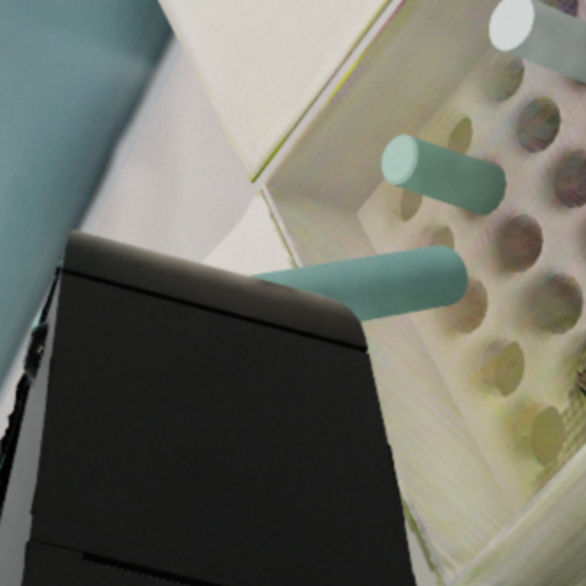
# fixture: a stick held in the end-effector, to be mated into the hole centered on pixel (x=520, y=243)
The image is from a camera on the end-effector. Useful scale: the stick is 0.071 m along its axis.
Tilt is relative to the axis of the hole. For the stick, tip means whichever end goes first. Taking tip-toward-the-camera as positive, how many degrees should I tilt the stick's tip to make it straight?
11 degrees

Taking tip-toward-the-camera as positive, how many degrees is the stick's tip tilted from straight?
-11 degrees

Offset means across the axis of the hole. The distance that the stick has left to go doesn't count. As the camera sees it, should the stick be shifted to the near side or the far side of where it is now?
the far side

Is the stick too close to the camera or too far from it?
Too close

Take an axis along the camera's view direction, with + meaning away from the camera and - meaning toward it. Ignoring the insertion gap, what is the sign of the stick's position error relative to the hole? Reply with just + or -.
-

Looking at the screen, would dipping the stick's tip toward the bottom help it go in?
Yes

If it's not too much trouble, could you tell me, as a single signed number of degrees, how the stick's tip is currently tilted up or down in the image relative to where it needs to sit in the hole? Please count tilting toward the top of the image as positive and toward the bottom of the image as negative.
+16°

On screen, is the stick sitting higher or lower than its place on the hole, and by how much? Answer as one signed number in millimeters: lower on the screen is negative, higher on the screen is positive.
-7.8 mm
